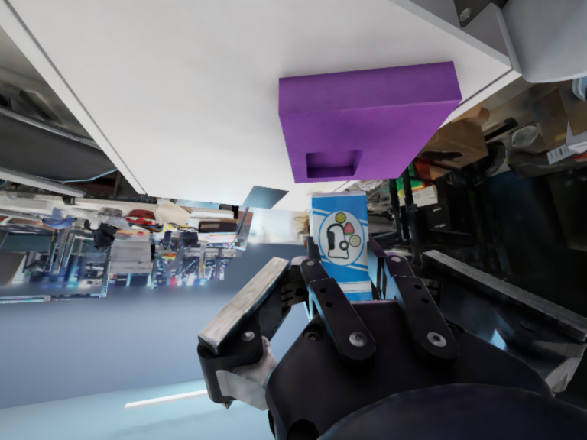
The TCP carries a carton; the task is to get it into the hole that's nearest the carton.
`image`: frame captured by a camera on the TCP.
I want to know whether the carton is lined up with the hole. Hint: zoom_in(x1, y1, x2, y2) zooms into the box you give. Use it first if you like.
zoom_in(210, 120, 420, 330)
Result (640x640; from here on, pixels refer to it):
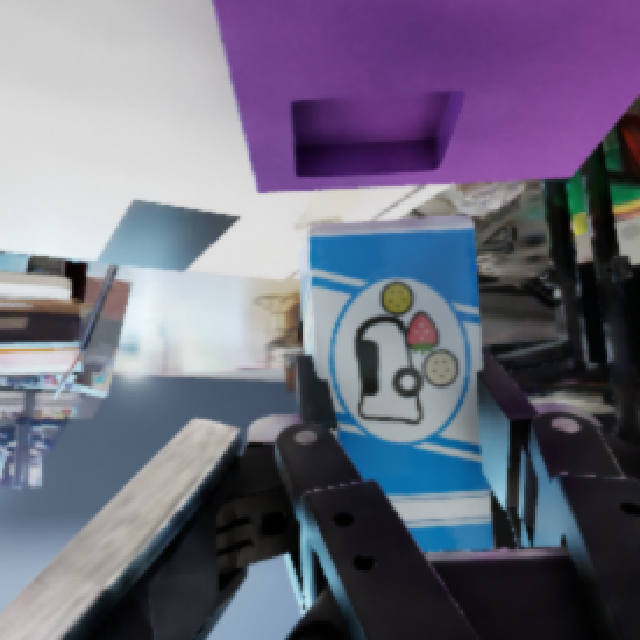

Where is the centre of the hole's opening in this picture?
[371, 139]

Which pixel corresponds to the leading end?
[376, 228]

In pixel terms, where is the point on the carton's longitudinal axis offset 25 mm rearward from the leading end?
[382, 325]

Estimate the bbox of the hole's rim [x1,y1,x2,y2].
[288, 88, 469, 178]

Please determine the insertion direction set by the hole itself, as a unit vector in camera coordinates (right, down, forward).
[-0.01, -0.97, 0.25]

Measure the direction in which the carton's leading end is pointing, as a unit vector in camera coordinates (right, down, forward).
[-0.06, -1.00, -0.01]

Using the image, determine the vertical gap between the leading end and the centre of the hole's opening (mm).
24.9 mm

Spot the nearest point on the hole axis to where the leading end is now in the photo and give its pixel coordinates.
[376, 227]

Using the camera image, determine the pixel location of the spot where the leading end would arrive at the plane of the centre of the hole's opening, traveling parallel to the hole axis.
[371, 140]

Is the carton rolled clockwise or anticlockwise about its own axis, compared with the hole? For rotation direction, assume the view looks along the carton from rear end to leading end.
clockwise

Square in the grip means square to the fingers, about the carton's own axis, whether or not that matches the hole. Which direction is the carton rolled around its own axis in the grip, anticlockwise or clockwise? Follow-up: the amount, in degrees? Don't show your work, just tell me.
clockwise, 1.4 degrees

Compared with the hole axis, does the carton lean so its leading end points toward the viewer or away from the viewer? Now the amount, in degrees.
toward, 15.2 degrees

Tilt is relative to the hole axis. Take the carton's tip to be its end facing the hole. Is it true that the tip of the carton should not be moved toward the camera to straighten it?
Yes

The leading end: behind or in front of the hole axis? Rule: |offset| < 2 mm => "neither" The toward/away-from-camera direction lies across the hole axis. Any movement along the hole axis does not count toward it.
neither
